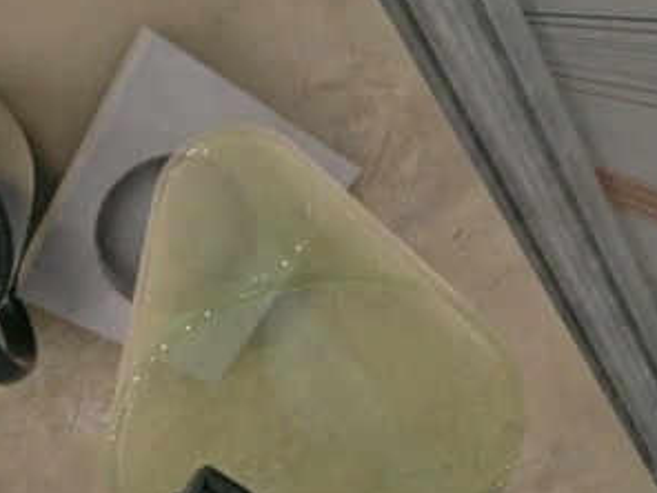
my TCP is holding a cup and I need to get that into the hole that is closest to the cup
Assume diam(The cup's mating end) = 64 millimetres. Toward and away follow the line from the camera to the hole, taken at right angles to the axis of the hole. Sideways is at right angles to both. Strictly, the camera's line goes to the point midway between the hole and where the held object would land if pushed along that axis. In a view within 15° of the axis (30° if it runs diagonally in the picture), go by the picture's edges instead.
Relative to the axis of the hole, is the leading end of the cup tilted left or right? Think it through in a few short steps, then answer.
Leading end at (236, 208)
50 mm back along its center line: (254, 265)
If it were straight, that would be at (271, 254)
The difference has a component of 19.8 px left
At about 3.33 px/mm, that's 19.8 / 3.33 = 5.9 mm
Its rear end leans asin(5.9 / 50) = 7° that way, so its leading end points right
So: Right
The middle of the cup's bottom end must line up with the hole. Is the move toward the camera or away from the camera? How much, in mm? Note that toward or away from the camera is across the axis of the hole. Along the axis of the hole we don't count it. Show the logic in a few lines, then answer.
Leading end at (236, 208), hole at (178, 238)
Gap along the axis ≈ 22.1 mm
Pushed straight in, it lands at (224, 192)
Its miss has a component of 15.3 px toward the camera
Scale that way ≈ 2.41 px/mm
Offset = 15.3 / 2.41 = 6.3 mm
So: Away, 6.3 mm
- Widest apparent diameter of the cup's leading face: 168 px
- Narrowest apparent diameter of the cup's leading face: 158 px
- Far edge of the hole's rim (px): (217, 302)
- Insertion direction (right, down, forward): [-0.17, -0.47, 0.86]
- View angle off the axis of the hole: 20°
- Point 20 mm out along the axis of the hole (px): (185, 255)
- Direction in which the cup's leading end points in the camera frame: [-0.07, -0.54, 0.84]
